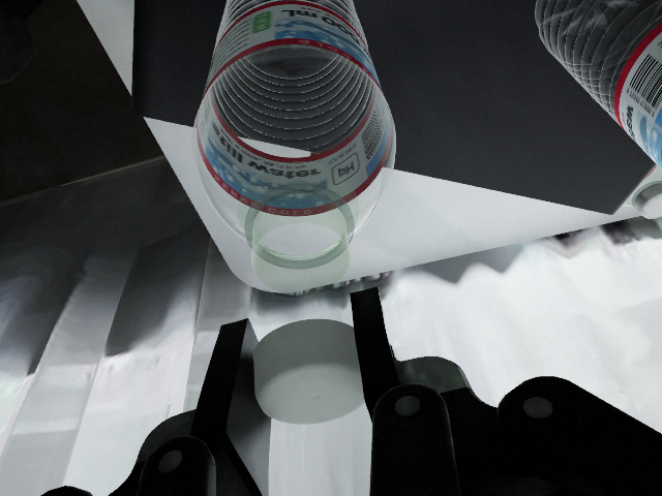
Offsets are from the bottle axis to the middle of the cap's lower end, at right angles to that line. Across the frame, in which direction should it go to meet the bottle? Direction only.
left

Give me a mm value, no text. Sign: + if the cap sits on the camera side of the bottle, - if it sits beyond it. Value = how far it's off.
-16.5

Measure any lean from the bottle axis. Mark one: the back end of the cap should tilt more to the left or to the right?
left

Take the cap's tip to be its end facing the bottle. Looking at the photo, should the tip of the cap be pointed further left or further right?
It should be pointed further right.

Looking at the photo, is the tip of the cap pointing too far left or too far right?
It's pointing too far left.
